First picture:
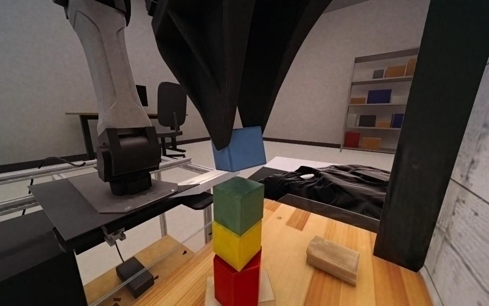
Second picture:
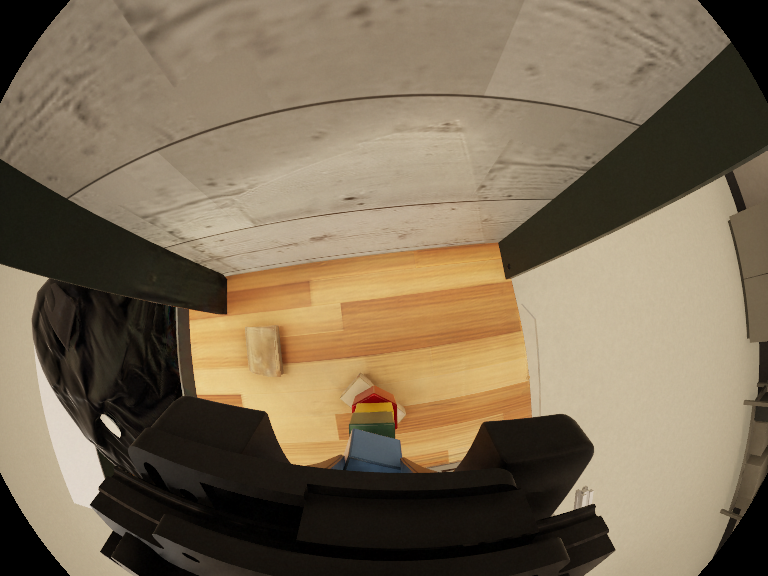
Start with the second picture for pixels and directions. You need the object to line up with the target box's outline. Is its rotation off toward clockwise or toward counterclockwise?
It's off toward clockwise.

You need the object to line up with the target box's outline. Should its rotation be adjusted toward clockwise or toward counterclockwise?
It should be adjusted toward counterclockwise.

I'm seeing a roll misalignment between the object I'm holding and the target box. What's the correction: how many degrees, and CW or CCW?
19° CCW

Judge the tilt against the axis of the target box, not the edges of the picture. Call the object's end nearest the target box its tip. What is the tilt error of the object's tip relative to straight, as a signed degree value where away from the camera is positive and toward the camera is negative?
-14°

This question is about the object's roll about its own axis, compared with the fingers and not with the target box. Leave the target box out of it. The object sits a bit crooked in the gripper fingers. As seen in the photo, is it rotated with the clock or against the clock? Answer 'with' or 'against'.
with

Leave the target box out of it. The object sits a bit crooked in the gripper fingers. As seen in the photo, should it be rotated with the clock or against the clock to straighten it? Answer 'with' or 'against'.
against

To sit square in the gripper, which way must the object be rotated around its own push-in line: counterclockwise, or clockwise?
It must be rotated counterclockwise, by 15 degrees.

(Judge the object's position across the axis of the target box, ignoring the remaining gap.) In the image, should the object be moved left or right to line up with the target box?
Right

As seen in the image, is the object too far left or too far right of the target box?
Too far left
